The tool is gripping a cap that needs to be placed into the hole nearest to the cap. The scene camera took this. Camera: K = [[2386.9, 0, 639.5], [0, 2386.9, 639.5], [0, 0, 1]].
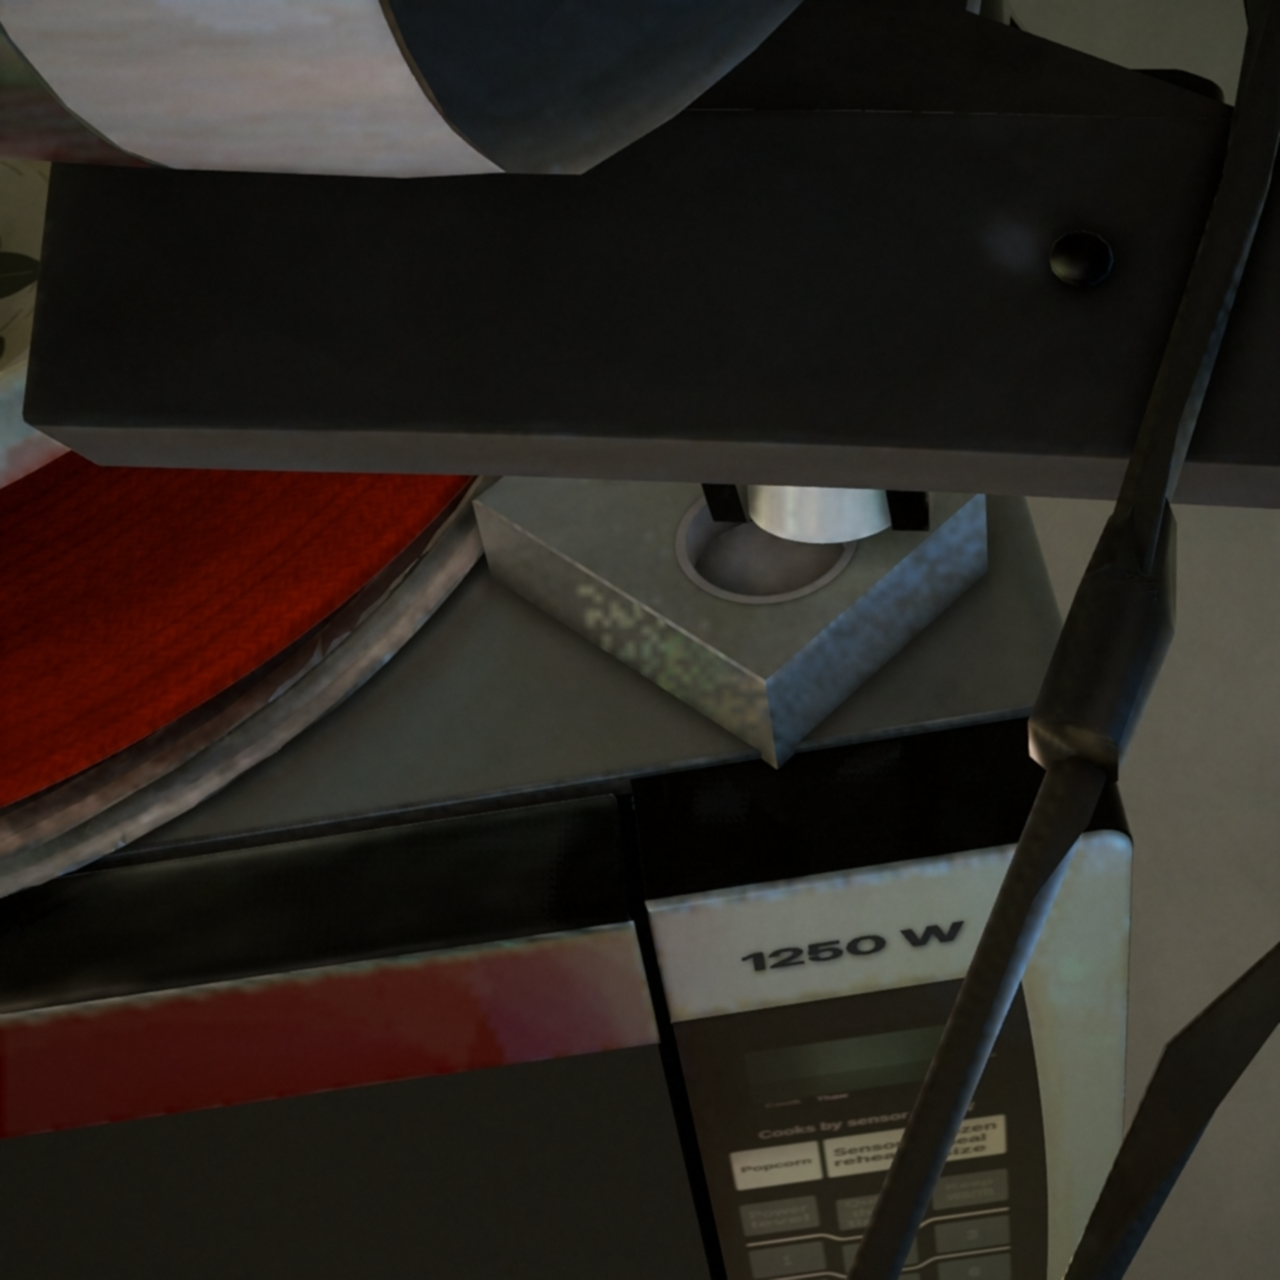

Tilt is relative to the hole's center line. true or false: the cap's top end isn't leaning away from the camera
false
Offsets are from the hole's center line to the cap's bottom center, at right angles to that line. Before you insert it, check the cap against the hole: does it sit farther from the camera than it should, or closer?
Closer
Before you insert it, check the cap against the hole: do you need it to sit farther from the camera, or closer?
Farther
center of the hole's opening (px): [766, 536]
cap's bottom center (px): [827, 506]
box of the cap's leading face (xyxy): [746, 467, 908, 546]
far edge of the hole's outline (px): [760, 480]
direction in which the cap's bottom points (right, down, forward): [0.07, 0.85, 0.53]
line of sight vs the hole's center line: 45°
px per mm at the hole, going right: 5.3
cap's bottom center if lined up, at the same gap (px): [762, 503]
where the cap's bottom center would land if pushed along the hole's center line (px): [830, 539]
